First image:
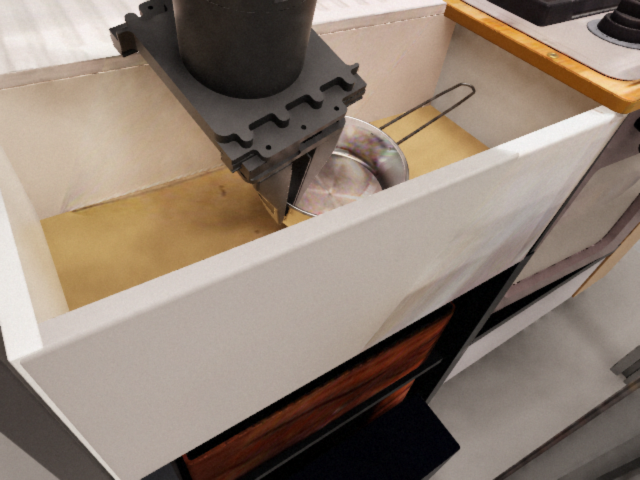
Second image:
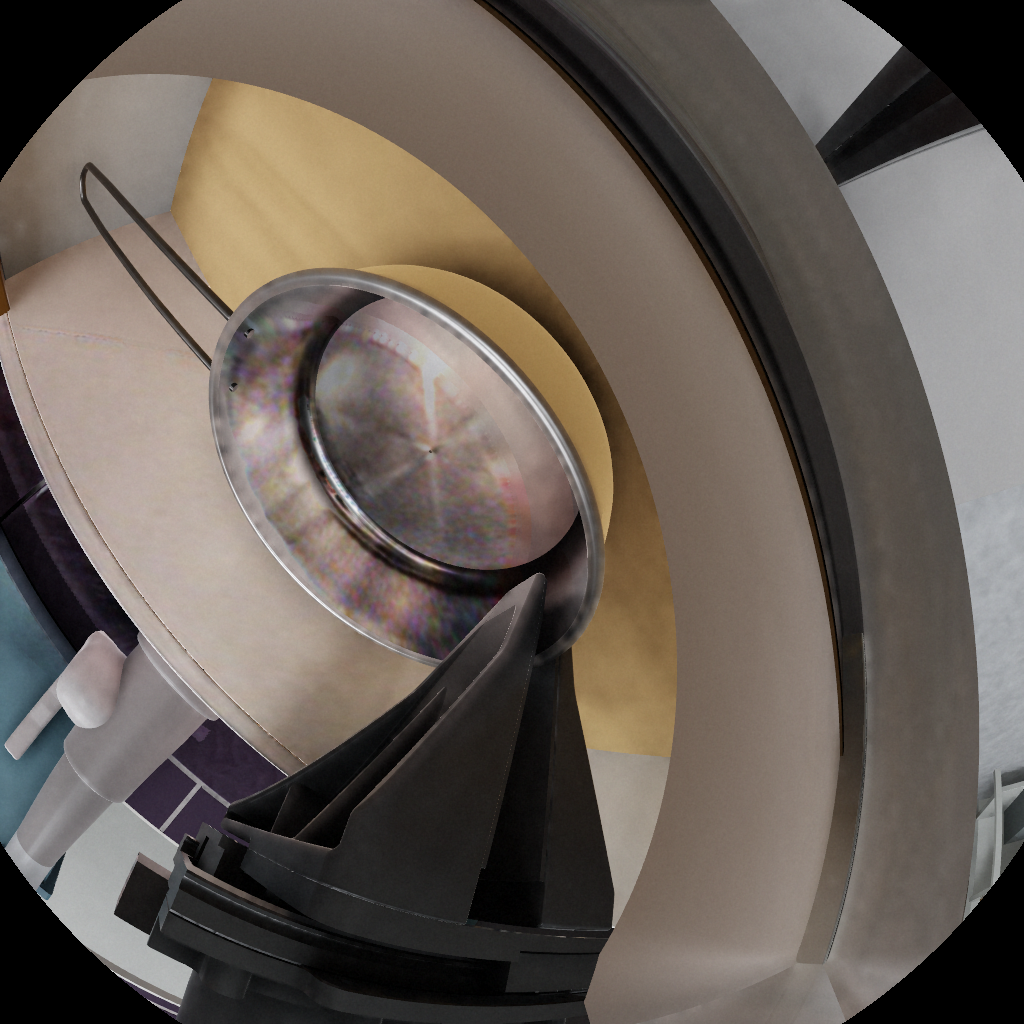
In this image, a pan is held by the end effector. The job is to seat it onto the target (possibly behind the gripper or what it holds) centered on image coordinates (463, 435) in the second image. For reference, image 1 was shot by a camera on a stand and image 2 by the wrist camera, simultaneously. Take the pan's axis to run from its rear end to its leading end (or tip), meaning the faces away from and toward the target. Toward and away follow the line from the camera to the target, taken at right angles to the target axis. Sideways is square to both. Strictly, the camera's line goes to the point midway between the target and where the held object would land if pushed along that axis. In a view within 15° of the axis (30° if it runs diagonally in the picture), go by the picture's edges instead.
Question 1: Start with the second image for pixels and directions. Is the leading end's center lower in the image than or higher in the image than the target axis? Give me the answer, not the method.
Higher
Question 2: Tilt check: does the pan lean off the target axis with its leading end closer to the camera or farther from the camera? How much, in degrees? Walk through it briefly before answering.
If it were straight, the pan would be seen about 50° from end-on
It's seen about 44° from end-on
Its rear end leans 50 - 44 = 6° closer to the camera, so its leading end points farther from the camera
Final answer: 6 degrees farther
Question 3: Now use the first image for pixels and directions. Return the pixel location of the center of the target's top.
(324, 206)
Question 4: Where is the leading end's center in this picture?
(328, 193)
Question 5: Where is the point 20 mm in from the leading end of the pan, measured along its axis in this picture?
(332, 173)
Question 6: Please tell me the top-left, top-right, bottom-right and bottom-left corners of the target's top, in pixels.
(38, 219), (429, 103), (555, 196), (105, 422)
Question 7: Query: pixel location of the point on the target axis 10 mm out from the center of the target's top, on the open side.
(326, 196)
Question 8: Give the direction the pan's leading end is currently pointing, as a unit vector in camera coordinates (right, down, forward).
[-0.11, 0.58, 0.80]
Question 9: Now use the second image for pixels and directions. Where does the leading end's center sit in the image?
(432, 450)
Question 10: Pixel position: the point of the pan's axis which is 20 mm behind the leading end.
(386, 493)
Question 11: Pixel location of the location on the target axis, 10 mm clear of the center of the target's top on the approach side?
(442, 453)
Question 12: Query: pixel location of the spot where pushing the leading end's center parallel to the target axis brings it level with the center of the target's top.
(458, 429)
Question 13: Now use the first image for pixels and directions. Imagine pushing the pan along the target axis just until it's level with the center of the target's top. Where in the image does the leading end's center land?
(327, 205)
